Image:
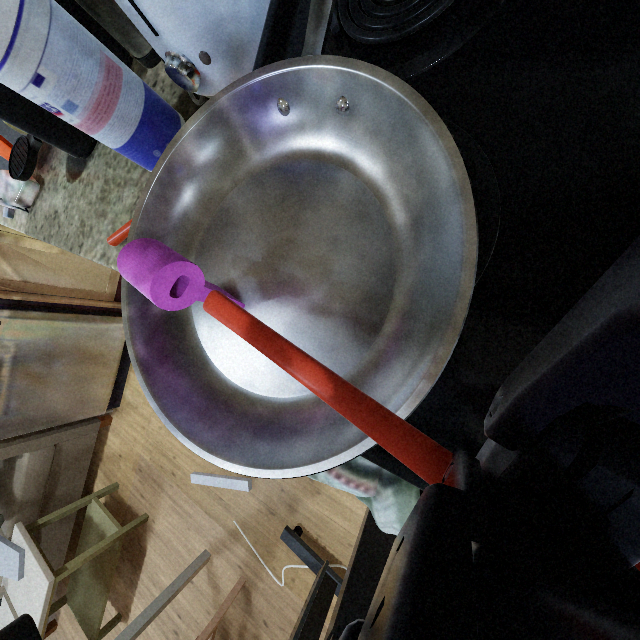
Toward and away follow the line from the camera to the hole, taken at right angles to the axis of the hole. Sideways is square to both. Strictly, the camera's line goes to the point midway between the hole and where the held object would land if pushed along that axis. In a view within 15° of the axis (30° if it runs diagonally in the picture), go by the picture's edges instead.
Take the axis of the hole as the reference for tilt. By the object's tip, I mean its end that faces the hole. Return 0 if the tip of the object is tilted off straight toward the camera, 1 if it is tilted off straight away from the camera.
1
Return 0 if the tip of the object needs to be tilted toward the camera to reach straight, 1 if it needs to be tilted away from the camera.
0
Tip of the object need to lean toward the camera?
Yes
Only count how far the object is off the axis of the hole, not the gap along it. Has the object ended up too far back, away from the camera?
Yes
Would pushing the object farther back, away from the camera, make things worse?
Yes
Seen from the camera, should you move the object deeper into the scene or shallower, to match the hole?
Shallower
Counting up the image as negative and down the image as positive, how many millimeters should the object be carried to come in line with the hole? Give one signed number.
+5.3 mm
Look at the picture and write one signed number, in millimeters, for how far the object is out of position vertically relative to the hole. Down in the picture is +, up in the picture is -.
-5.3 mm
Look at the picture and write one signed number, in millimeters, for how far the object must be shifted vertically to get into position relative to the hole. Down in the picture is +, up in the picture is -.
+5.3 mm
